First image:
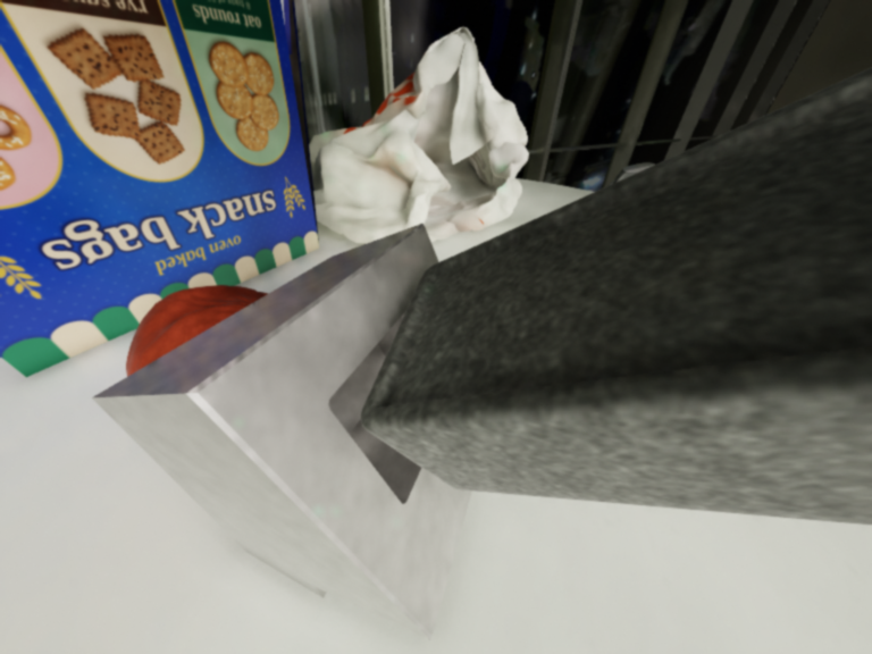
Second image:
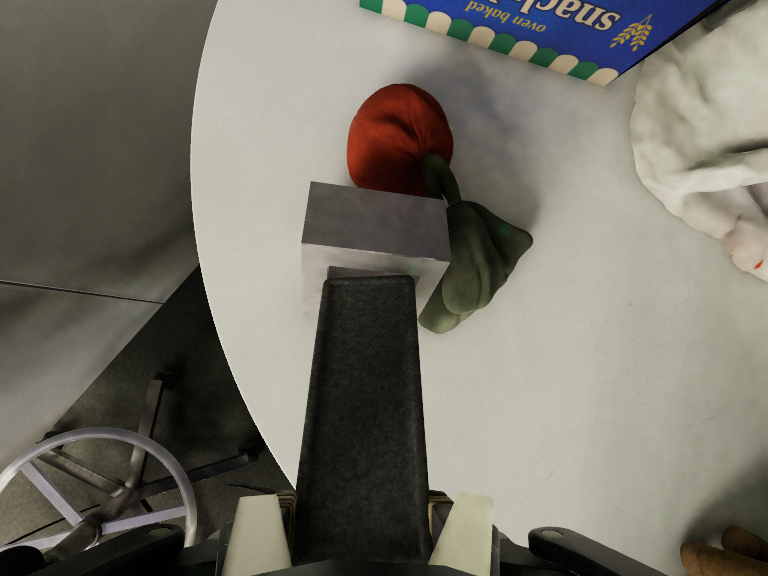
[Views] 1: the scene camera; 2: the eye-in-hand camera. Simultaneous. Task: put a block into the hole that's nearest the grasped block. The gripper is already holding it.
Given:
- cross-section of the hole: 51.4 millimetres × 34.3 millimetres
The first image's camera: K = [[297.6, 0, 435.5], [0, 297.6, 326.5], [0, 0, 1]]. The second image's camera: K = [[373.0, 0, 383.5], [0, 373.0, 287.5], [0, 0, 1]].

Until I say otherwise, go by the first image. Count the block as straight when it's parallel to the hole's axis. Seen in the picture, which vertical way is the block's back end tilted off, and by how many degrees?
Up, 5°
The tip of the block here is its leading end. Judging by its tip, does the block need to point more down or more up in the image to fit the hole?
up
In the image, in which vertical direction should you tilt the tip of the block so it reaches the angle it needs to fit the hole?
Up
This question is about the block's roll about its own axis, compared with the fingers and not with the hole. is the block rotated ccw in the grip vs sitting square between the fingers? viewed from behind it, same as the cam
yes
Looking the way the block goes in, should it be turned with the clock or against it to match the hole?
With it
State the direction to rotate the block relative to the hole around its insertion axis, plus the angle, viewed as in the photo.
clockwise, 14°
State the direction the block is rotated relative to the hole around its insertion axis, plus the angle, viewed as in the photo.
counterclockwise, 14°
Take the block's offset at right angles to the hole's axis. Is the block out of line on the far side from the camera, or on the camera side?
On the camera side, 2 mm.
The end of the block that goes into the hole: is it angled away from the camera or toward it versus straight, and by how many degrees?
Away from the camera, 6°
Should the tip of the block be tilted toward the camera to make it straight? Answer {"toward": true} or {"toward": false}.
{"toward": true}
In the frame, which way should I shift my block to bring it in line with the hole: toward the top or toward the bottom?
bottom
